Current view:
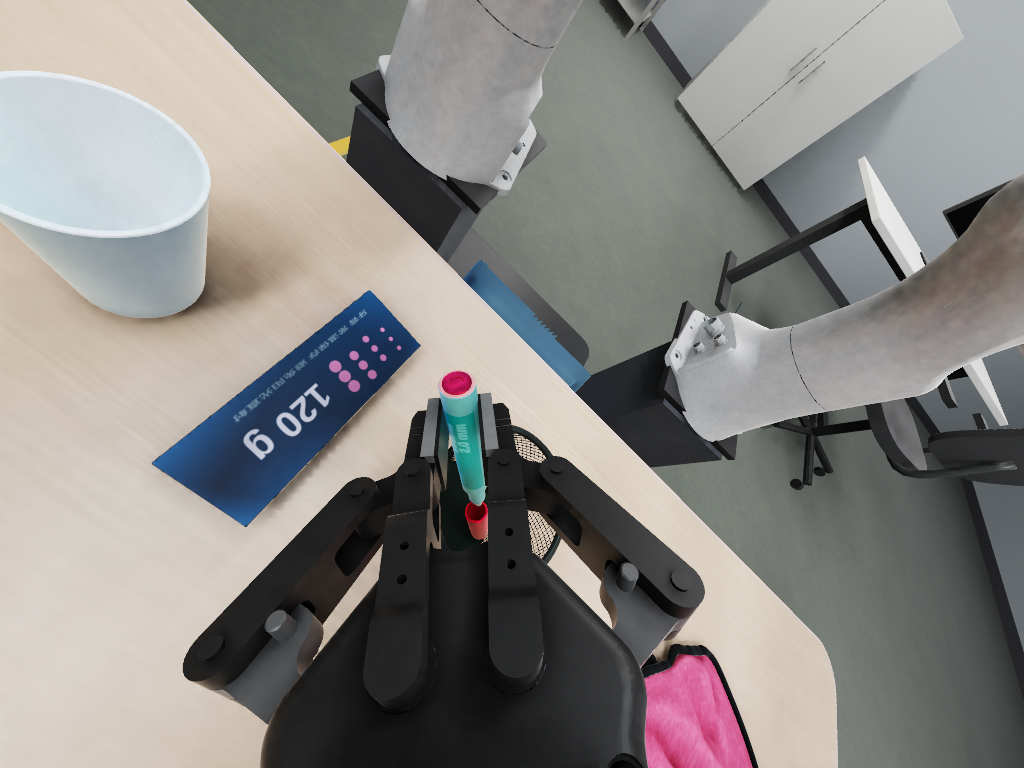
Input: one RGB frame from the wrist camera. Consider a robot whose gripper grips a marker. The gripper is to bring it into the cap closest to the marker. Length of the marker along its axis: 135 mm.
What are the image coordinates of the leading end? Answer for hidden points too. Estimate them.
(478, 504)
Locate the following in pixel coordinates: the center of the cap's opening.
(476, 510)
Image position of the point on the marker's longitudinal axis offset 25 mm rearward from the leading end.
(476, 489)
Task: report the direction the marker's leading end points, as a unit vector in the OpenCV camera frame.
[0.00, 0.64, 0.77]
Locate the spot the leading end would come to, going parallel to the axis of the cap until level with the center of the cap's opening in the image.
(479, 507)
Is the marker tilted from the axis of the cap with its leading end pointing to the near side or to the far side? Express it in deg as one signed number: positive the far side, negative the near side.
0
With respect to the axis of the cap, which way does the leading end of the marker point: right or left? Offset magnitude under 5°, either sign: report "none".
none
